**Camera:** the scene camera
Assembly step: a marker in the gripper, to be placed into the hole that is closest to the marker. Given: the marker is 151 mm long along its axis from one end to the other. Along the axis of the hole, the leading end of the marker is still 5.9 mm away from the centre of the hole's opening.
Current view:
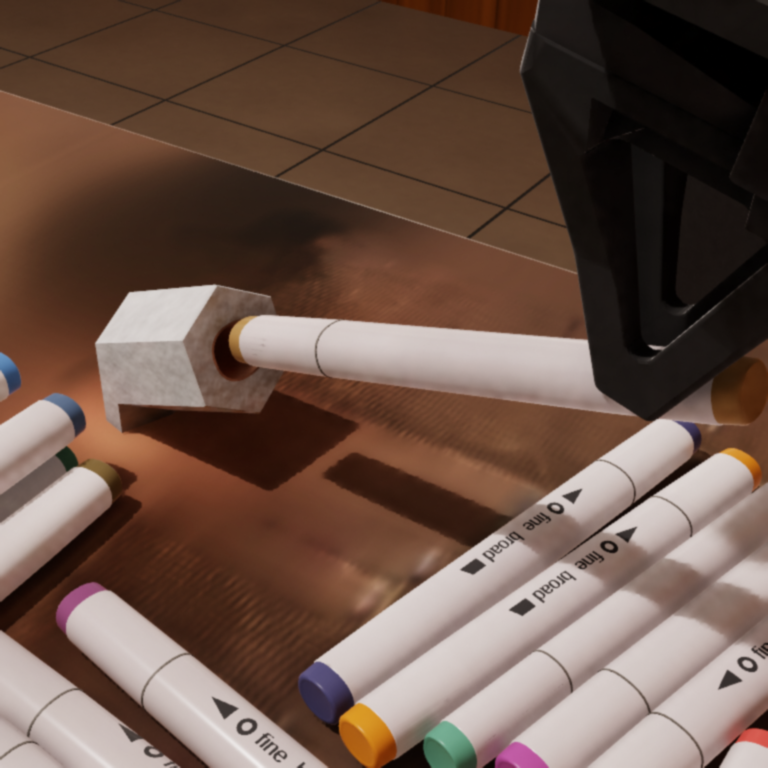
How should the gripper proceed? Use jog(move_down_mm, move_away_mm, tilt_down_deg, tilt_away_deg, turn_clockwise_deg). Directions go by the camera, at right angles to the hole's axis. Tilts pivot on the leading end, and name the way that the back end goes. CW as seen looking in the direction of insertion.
jog(3.1, 1.7, -5, -3, 0)
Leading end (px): (246, 339)
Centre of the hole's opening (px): (239, 350)
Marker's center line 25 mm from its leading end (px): (308, 345)
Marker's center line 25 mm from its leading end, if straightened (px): (304, 337)
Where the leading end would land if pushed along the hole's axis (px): (233, 339)
